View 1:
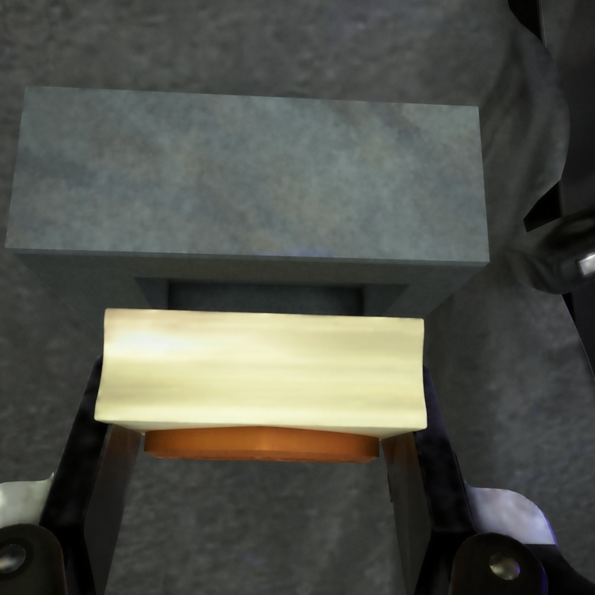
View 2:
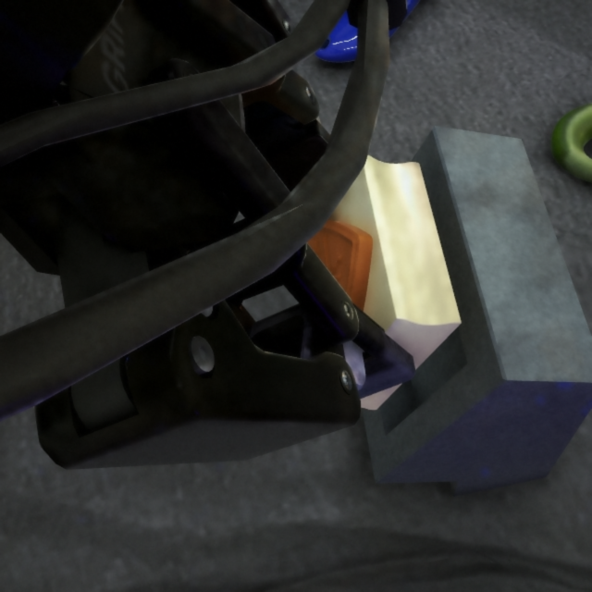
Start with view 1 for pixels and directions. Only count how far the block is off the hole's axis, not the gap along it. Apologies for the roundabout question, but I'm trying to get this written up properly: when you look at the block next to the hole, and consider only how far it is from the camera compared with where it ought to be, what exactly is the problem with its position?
It's too close to the camera

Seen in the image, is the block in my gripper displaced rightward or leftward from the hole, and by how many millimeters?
Leftward, 0.6 mm

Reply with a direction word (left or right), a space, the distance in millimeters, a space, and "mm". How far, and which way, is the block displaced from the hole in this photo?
left 0.6 mm

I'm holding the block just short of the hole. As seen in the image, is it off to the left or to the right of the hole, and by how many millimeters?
To the left, 0.6 mm
